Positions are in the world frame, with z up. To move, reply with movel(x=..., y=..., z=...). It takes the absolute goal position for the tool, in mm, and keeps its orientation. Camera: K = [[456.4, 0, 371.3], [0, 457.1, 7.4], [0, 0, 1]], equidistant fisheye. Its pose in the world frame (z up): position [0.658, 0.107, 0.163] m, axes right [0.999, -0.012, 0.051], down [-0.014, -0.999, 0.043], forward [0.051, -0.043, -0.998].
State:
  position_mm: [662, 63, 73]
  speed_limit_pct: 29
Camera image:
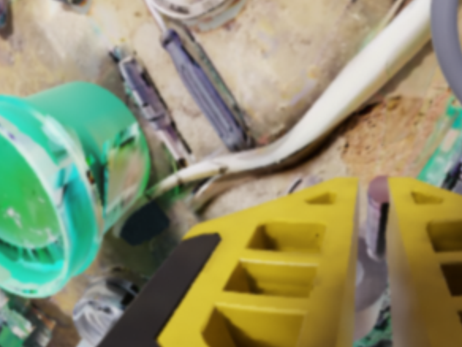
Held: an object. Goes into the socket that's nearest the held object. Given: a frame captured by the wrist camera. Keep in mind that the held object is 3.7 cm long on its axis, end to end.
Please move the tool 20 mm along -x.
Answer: movel(x=642, y=63, z=73)

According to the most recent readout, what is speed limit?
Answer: 29%

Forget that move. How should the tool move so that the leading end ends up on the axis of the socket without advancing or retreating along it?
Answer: movel(x=652, y=62, z=75)
